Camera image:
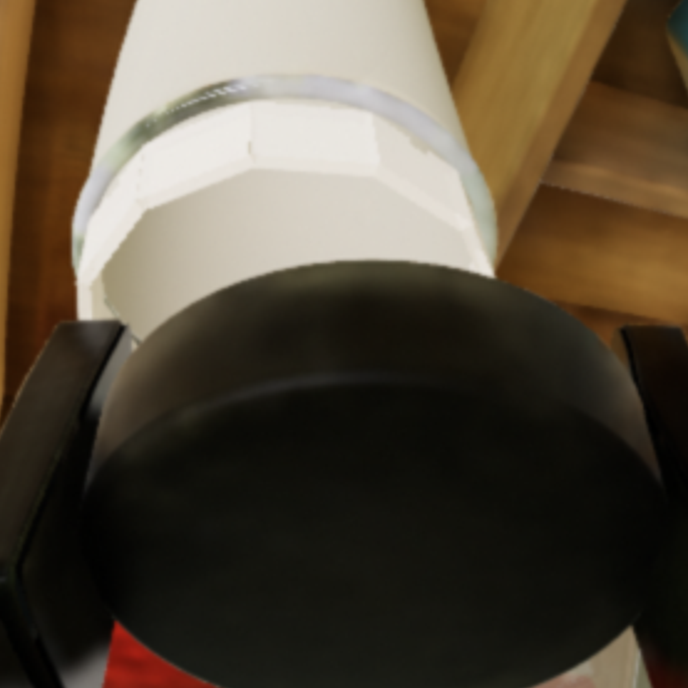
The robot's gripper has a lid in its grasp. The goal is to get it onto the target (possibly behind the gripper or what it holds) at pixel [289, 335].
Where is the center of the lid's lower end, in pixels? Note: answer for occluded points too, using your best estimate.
(373, 473)
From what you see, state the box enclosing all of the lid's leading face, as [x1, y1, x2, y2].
[101, 256, 644, 614]
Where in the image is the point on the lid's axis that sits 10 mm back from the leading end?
(374, 561)
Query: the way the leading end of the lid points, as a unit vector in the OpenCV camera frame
[-0.04, -0.63, 0.78]
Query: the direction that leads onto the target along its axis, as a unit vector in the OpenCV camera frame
[-0.13, -0.66, 0.74]
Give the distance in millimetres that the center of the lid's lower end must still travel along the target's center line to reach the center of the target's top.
17.0 mm
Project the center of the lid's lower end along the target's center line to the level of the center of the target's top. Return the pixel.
(355, 345)
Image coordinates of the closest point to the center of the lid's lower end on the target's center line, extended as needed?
(298, 465)
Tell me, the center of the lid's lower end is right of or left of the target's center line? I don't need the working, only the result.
Right
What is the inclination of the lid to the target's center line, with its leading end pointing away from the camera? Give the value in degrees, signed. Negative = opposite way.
3
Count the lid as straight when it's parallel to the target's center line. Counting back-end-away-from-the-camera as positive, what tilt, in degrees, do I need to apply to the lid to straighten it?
3 degrees
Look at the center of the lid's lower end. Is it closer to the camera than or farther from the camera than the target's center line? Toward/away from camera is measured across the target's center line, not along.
Farther
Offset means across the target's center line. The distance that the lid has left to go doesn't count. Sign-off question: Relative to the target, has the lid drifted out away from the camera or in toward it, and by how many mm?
Out away from the camera, 2.3 mm
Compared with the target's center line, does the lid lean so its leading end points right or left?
Right
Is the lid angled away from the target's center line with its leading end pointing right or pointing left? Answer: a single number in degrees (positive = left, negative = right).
-5
